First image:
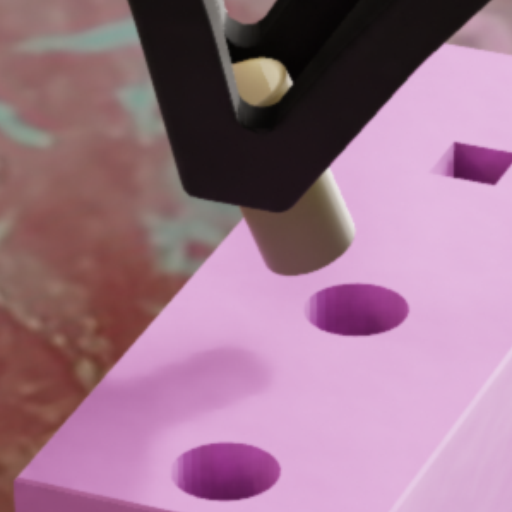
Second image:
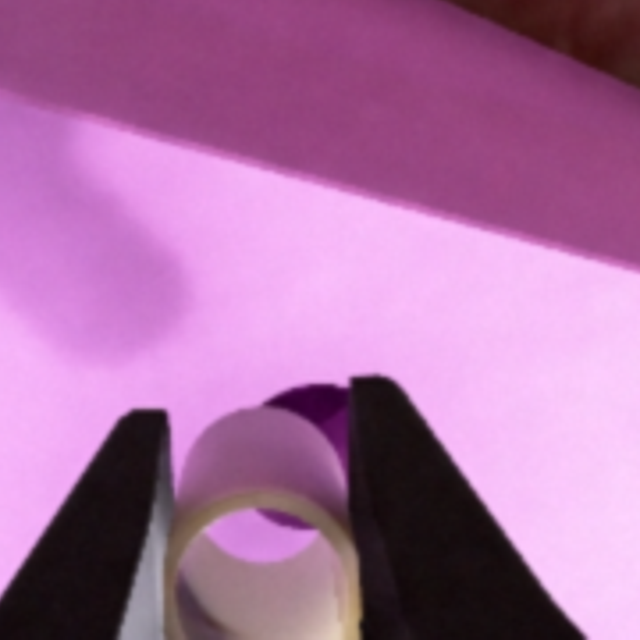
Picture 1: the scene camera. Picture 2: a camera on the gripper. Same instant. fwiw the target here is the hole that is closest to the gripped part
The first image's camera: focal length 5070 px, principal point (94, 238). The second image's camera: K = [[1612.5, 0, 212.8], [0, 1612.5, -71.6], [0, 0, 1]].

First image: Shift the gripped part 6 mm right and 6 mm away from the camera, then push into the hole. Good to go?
No. Swing the gripped part's back end 19 degrees right and 5 degrees away from the camera, pivoting on its leading end. Then make that move, and guide it straight in.
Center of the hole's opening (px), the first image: (356, 309)
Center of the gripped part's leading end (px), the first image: (309, 245)
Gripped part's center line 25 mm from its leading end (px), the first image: (245, 100)
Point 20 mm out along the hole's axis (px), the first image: (355, 181)
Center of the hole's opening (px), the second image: (314, 457)
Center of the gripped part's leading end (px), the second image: (262, 490)
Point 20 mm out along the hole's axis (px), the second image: (354, 602)
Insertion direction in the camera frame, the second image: [-0.09, -0.24, 0.97]
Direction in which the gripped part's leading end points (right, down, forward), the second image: [0.03, 0.09, 1.00]
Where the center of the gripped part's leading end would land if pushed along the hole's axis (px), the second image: (244, 402)
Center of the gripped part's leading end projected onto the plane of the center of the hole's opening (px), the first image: (310, 331)
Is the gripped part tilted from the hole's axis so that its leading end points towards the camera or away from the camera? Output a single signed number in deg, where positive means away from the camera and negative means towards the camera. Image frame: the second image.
20
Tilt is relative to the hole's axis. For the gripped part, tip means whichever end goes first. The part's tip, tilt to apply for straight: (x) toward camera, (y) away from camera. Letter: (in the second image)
x
